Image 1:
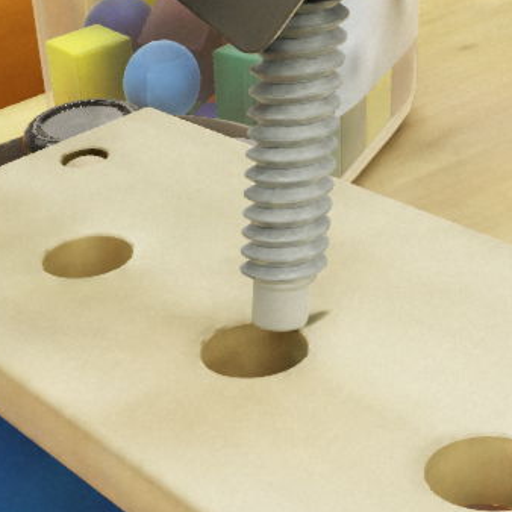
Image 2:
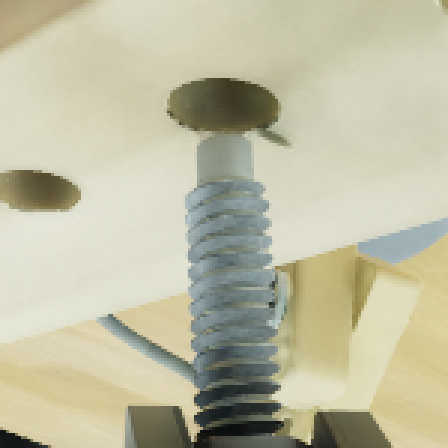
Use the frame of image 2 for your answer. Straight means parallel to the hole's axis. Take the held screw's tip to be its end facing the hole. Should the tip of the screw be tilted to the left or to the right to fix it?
The tip should be tilted to the right.
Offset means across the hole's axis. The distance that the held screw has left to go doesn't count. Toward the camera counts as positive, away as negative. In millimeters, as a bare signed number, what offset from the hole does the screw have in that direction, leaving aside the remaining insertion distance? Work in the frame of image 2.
-3.4
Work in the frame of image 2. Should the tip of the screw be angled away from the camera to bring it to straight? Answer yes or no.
yes
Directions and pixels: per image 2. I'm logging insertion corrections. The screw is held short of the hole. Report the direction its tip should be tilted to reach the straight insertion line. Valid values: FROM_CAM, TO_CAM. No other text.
FROM_CAM
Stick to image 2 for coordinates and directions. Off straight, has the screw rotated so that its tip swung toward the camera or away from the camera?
Toward the camera
